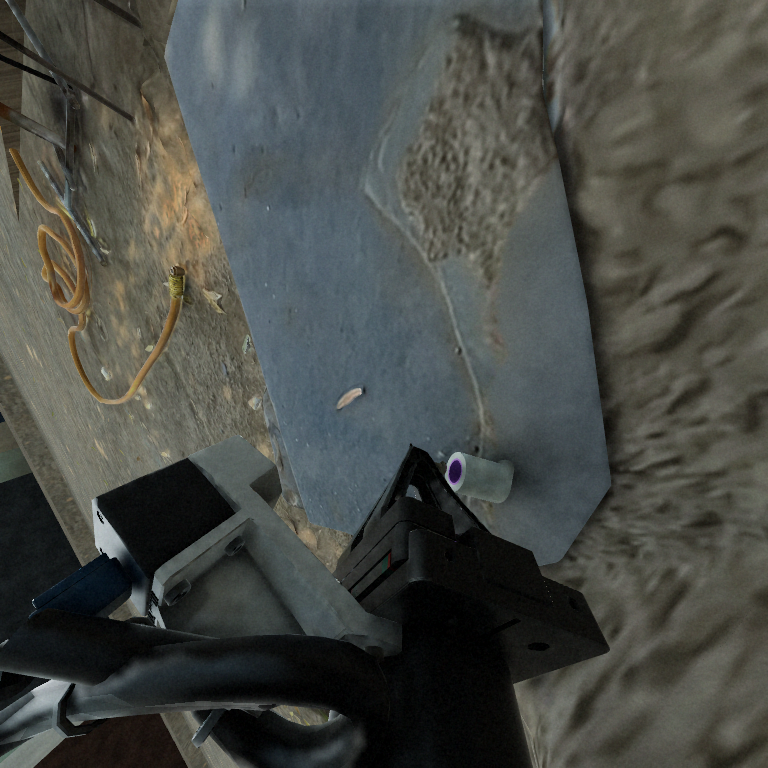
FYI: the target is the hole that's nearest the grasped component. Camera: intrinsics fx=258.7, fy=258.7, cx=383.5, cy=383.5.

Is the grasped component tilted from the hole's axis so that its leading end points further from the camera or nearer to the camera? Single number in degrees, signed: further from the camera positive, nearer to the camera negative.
0

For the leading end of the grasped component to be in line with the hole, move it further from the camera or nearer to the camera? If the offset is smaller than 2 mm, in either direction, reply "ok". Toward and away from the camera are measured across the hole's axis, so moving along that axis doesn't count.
further

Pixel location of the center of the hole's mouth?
[454, 471]

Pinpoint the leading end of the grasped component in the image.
[444, 469]

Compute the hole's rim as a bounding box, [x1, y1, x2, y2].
[449, 460, 461, 482]

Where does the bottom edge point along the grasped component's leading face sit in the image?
[442, 476]

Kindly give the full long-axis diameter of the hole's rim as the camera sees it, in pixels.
23

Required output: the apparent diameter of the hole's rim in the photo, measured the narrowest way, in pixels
12

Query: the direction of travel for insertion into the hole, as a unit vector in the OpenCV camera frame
[0.93, 0.30, 0.19]

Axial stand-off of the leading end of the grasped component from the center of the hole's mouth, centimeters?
1.02 cm

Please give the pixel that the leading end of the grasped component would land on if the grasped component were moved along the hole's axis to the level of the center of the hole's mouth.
[457, 472]
